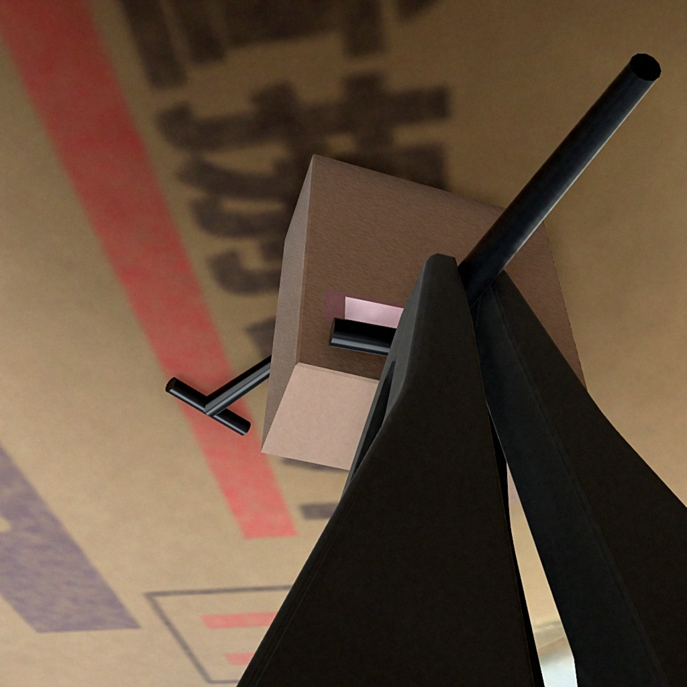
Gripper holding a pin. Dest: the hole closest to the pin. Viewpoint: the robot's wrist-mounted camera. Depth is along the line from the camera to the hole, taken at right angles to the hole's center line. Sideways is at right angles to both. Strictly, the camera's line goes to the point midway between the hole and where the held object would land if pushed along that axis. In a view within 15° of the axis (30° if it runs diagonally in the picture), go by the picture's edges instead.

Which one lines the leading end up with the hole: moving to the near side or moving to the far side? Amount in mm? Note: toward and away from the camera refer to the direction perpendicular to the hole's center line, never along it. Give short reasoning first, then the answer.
Leading end at (411, 351), hole at (424, 328)
Gap along the axis ≈ 4.2 mm
Pushed straight in, it lands at (402, 368)
Its miss has a component of 45.2 px to the near side
Scale that way ≈ 3.75 px/mm
Offset = 45.2 / 3.75 = 12.1 mm
Answer: 12.1 mm to the far side
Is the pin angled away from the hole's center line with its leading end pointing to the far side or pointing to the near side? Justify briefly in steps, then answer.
If it were straight, the pin would be seen about 49° from end-on
It's seen about 25° from end-on
Its rear end leans 49 - 25 = 24° to the near side, so its leading end points to the far side
Answer: far side
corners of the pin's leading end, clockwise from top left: (330, 324), (492, 354), (491, 378), (327, 348)
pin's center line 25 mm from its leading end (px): (460, 292)
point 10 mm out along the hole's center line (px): (446, 288)
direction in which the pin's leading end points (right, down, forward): [-0.19, 0.33, 0.92]
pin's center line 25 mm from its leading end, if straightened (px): (473, 237)
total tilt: 25°
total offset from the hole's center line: 12.1 mm
